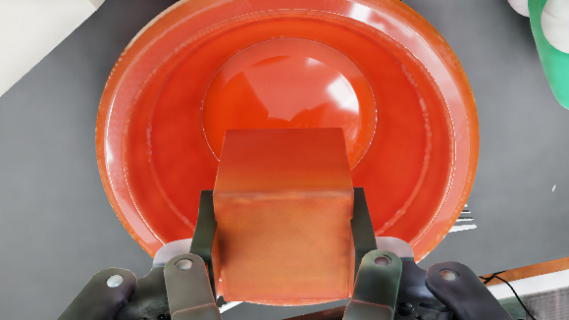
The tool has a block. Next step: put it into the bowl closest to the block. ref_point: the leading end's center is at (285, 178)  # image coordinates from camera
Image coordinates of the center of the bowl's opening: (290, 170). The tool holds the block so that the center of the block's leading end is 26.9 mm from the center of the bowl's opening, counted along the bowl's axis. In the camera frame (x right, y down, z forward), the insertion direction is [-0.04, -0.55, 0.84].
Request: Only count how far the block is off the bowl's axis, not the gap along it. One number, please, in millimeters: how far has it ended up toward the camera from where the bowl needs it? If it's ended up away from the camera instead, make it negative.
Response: +13.3 mm
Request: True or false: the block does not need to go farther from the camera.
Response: False
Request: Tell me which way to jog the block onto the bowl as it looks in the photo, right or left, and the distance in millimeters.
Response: Right, 1.9 millimeters
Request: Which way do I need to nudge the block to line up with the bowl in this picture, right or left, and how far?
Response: Right, 1.9 mm
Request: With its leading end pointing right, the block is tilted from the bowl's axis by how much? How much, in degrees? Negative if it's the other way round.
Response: 0
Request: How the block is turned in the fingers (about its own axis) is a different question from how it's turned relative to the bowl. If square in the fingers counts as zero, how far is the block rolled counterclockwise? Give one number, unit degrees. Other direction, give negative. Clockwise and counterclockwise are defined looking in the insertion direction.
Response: 1
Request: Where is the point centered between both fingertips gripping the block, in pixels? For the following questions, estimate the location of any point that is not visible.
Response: (285, 208)
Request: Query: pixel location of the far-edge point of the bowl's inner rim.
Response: (291, 288)
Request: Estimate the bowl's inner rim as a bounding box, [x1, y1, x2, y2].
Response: [126, 13, 449, 288]
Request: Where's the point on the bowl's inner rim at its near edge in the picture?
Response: (288, 11)
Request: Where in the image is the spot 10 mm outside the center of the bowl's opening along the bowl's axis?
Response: (290, 183)
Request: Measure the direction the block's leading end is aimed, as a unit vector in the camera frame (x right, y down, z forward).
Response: [-0.03, -0.53, 0.85]
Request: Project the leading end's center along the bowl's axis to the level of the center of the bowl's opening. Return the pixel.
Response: (285, 146)
